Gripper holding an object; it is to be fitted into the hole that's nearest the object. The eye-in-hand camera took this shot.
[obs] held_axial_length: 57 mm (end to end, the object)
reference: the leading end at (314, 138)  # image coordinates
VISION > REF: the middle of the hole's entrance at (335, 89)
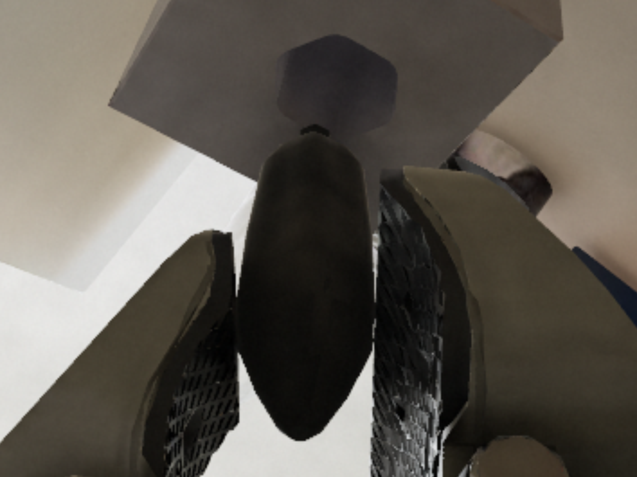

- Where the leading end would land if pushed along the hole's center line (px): (318, 119)
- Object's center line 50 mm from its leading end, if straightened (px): (259, 398)

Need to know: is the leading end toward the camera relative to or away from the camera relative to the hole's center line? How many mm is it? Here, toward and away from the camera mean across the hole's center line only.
Away, 7 mm
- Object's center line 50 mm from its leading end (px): (302, 385)
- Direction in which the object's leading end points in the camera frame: [0.01, -0.61, 0.79]

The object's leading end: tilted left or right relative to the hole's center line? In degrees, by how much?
Left, 6°

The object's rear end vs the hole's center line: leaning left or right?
Right

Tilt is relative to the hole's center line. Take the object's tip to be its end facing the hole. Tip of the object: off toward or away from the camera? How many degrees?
Away, 5°

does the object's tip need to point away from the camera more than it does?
no
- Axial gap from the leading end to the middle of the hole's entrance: 5 mm
